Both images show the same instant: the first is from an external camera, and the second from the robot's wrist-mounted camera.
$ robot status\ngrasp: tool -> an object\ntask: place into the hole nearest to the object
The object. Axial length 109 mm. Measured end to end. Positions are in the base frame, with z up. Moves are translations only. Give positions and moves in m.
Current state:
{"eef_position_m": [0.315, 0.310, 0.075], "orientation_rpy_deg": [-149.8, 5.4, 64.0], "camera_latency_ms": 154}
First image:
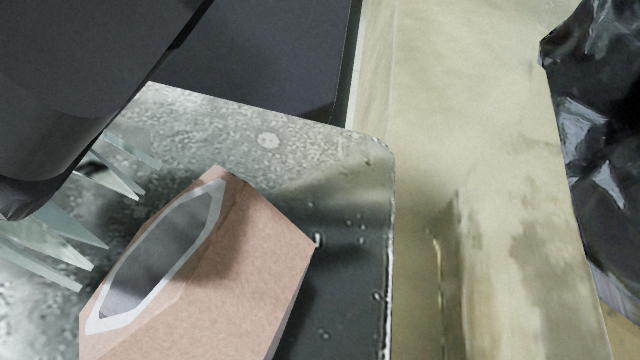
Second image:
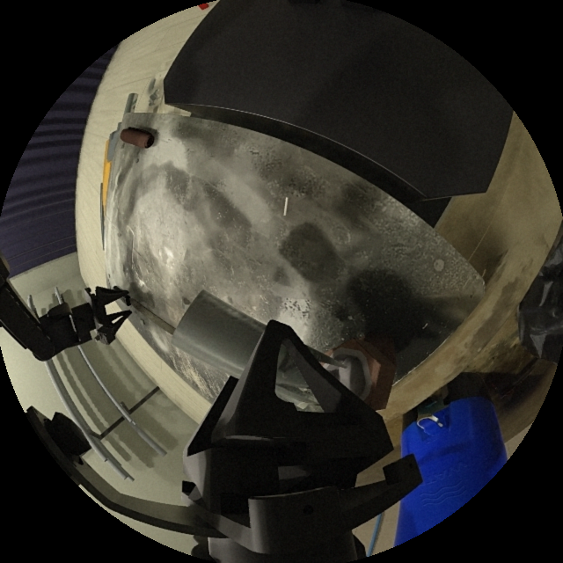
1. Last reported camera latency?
154 ms
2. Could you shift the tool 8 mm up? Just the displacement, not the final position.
[0.000, 0.000, 0.008]
